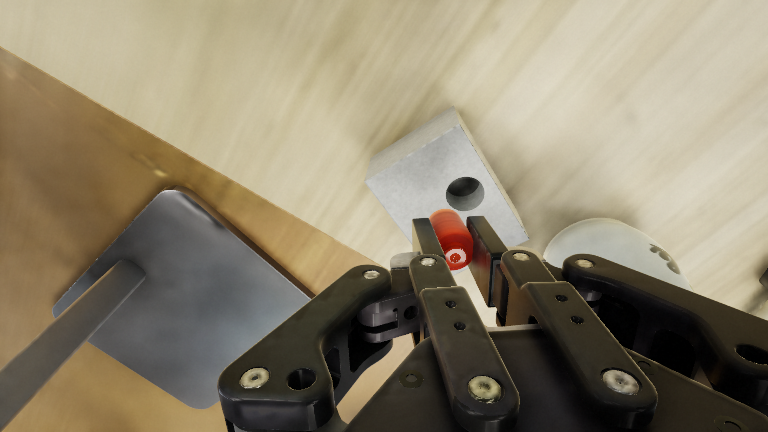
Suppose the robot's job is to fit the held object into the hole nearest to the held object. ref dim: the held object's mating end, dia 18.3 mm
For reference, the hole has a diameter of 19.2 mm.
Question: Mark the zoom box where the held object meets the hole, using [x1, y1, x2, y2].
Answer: [380, 140, 530, 290]
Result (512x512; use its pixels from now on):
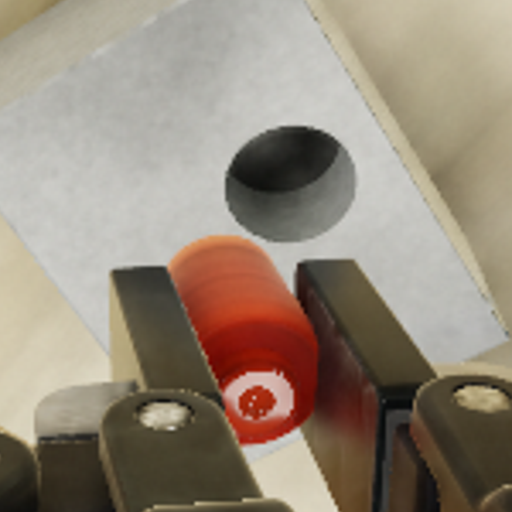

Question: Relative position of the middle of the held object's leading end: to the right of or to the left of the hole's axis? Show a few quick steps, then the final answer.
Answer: Leading end at [218, 285], hole at [290, 185]
Gap along the axis ≈ 23.8 mm
Pushed straight in, it lands at [209, 204]
Its miss has a component of 83.3 px to the left
Scale that way ≈ 6.88 px/mm
Offset = 83.3 / 6.88 = 12.1 mm
Final answer: left

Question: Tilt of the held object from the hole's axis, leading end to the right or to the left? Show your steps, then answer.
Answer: Leading end at [218, 285]
20 mm back along its center line: [244, 365]
If it were straight, that would be at [227, 368]
The difference has a component of 17.0 px to the right
At about 8.35 px/mm, that's 17.0 / 8.35 = 2.0 mm
Its back end leans asin(2.0 / 20) = 6° that way, so its leading end points to the left
Final answer: left

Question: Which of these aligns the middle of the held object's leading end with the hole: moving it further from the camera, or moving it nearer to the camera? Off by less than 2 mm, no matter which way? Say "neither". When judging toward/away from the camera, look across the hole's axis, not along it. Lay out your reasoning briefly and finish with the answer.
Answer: Leading end at [218, 285], hole at [290, 185]
Gap along the axis ≈ 23.8 mm
Pushed straight in, it lands at [209, 204]
Its miss has a component of 4.6 px further from the camera
Scale that way ≈ 6.04 px/mm
Offset = 4.6 / 6.04 = 0.8 mm
Final answer: neither

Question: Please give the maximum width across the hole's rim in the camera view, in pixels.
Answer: 134

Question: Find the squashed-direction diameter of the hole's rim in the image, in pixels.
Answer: 116

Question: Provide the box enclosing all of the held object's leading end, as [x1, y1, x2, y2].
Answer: [159, 232, 277, 335]

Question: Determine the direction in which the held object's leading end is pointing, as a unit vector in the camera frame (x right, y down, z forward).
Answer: [-0.03, -0.47, 0.88]
